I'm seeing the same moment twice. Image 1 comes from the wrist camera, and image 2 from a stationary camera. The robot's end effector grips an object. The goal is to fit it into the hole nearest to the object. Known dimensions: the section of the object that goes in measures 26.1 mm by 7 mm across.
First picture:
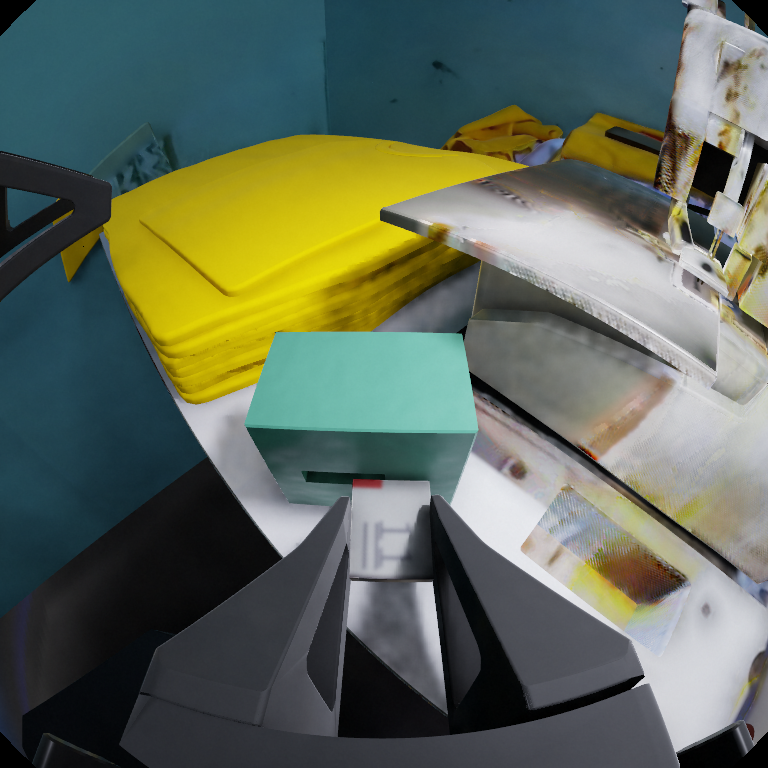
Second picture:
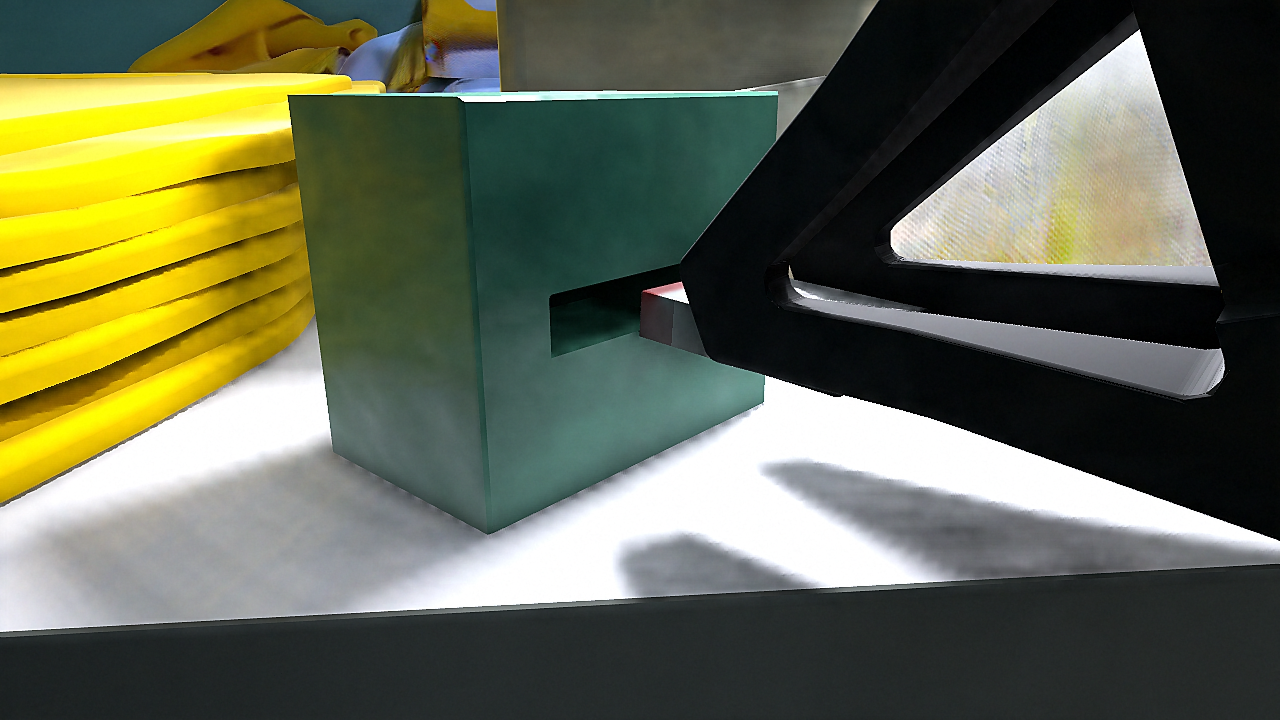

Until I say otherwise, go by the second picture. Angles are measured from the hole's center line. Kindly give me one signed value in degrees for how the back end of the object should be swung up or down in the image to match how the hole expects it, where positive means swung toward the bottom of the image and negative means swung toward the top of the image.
-3°

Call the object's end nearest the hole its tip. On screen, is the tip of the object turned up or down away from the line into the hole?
up

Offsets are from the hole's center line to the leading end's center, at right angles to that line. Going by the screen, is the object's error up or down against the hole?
The error is up on the screen.

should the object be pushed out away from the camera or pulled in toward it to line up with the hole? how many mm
pulled in toward the camera, 15.6 mm

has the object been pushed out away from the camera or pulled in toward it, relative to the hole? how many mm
pushed out away from the camera, 15.6 mm
